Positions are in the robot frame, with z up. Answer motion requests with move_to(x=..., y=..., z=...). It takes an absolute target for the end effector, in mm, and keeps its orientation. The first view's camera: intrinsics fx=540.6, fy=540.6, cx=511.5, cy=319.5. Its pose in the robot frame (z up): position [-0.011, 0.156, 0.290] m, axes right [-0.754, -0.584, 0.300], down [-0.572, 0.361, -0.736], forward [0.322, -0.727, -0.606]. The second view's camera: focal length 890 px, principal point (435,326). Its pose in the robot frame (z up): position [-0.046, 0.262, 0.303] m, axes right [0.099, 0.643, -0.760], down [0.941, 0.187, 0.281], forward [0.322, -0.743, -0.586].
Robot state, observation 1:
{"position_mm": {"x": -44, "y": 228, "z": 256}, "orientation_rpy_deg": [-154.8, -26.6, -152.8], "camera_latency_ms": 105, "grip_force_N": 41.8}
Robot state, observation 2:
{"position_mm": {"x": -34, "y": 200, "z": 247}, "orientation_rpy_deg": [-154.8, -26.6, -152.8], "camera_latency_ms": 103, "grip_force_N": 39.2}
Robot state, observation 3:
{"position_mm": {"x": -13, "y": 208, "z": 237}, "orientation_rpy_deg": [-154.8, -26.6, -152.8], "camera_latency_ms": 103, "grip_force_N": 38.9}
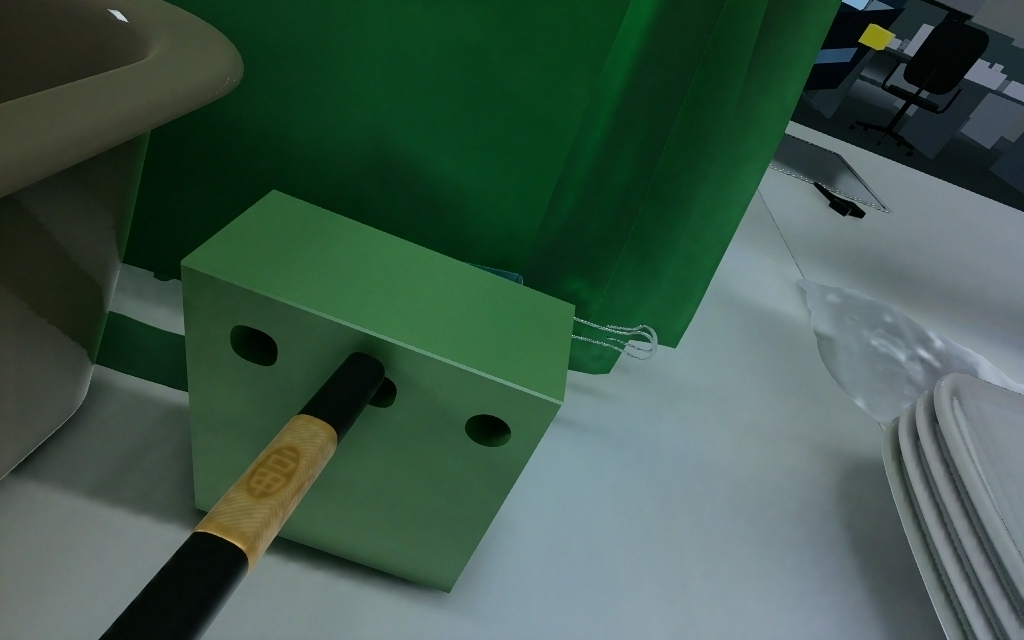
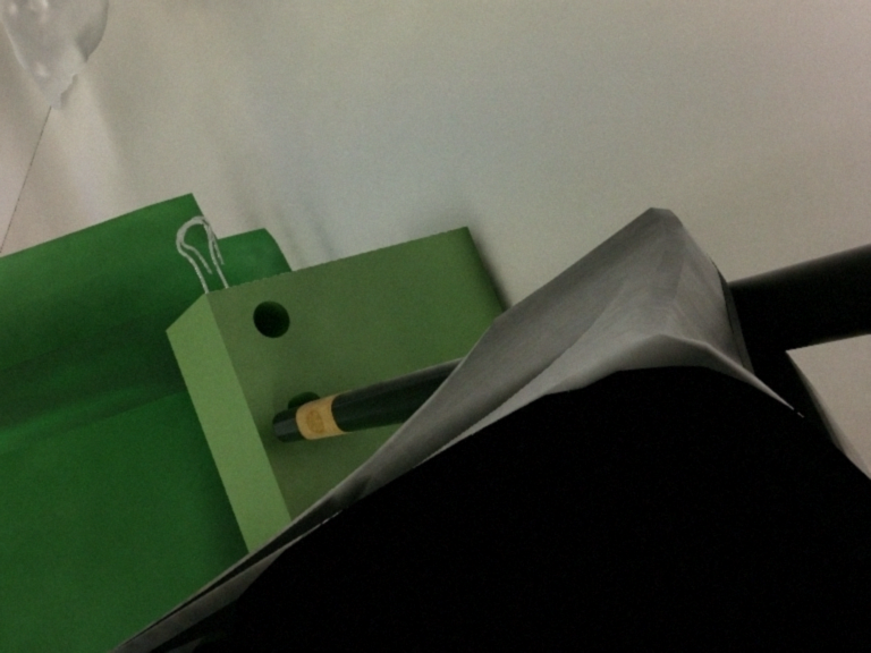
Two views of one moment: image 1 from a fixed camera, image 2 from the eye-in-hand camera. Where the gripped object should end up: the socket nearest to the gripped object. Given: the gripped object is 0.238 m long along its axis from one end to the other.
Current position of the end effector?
{"x": -13, "y": 208, "z": 237}

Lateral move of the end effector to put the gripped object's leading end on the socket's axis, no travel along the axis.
move_to(x=-14, y=207, z=231)

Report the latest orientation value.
[-154.8, -26.6, -152.8]

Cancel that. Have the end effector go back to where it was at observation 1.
move_to(x=-44, y=228, z=256)
